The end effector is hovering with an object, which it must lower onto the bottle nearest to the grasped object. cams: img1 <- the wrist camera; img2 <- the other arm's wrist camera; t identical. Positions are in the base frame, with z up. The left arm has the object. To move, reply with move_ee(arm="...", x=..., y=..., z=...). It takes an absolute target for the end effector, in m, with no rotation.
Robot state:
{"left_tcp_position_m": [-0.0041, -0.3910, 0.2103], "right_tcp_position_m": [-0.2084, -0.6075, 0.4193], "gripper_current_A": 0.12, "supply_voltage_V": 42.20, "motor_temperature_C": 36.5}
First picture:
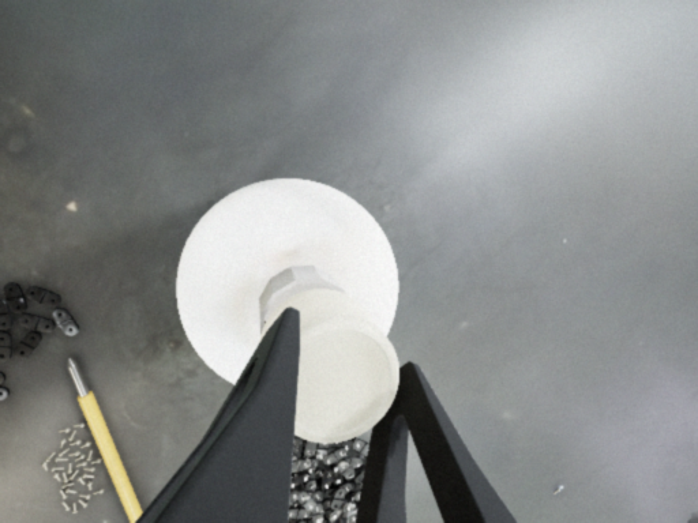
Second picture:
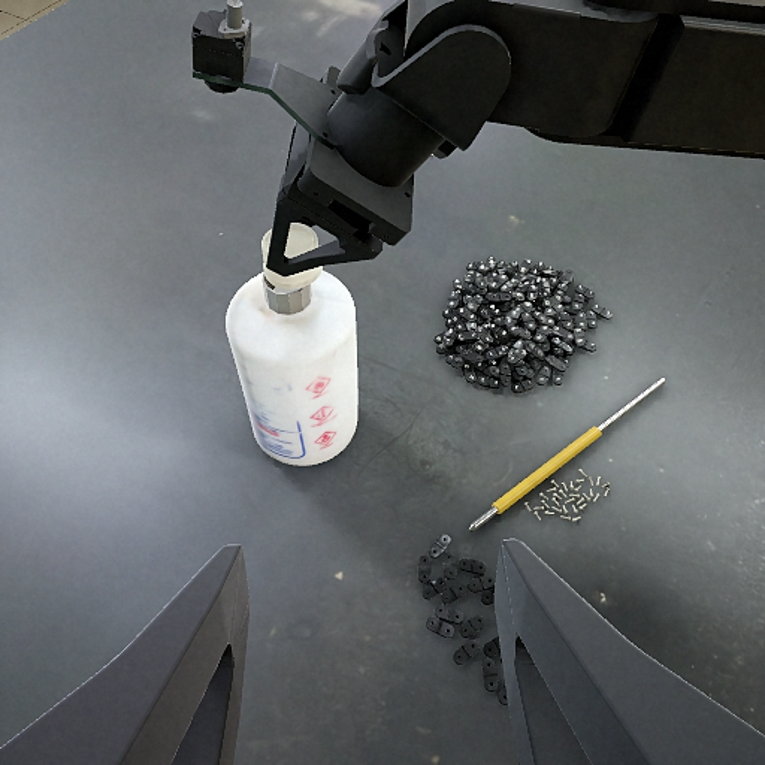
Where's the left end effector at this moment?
[-0.0041, -0.3910, 0.2103]
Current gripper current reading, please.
0.12 A
